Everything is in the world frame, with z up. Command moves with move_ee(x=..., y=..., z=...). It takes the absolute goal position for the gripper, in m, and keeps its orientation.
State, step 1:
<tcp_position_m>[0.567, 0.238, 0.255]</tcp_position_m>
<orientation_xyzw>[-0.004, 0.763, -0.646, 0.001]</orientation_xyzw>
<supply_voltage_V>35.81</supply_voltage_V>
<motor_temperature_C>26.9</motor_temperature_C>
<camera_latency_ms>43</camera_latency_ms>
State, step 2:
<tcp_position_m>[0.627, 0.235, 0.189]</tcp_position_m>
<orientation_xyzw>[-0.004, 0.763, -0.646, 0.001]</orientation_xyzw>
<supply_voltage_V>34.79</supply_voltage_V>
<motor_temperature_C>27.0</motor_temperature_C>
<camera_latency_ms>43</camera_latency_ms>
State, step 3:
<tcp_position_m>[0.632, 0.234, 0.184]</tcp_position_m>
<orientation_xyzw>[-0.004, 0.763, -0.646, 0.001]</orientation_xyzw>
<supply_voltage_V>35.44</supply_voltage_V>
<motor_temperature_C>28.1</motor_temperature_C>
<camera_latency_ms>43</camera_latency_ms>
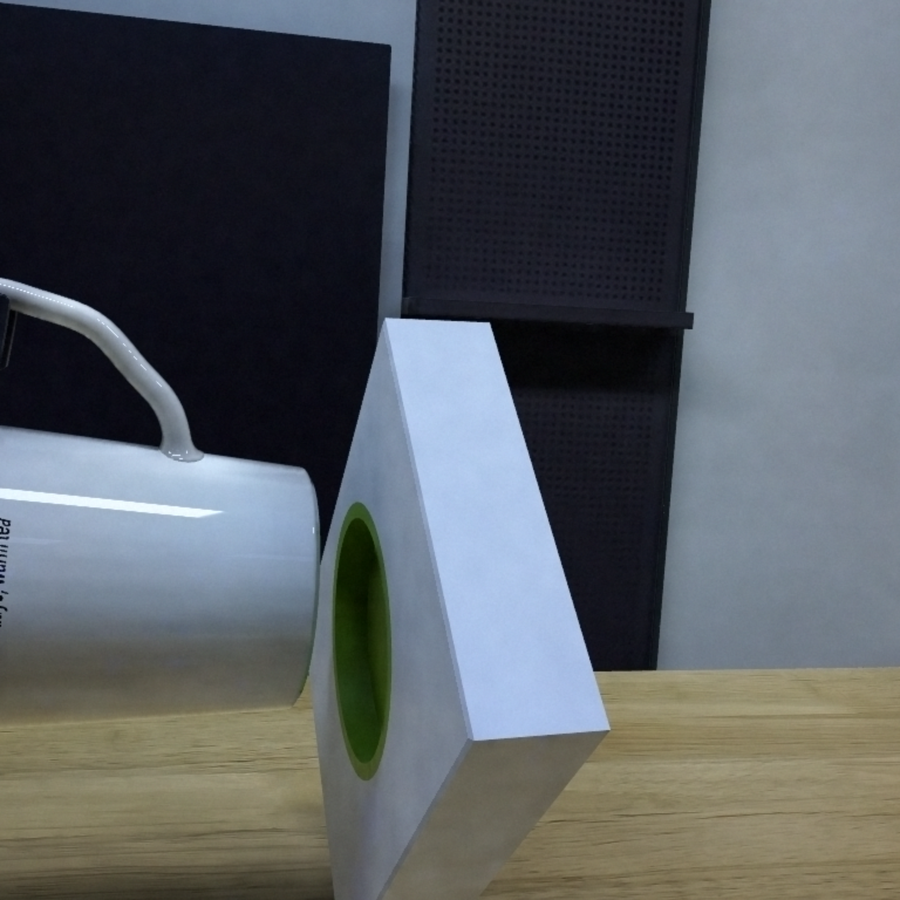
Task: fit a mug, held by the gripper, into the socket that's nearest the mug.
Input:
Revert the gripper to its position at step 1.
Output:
move_ee(x=0.567, y=0.238, z=0.255)

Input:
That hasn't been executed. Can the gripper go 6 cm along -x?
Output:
move_ee(x=0.572, y=0.234, z=0.184)
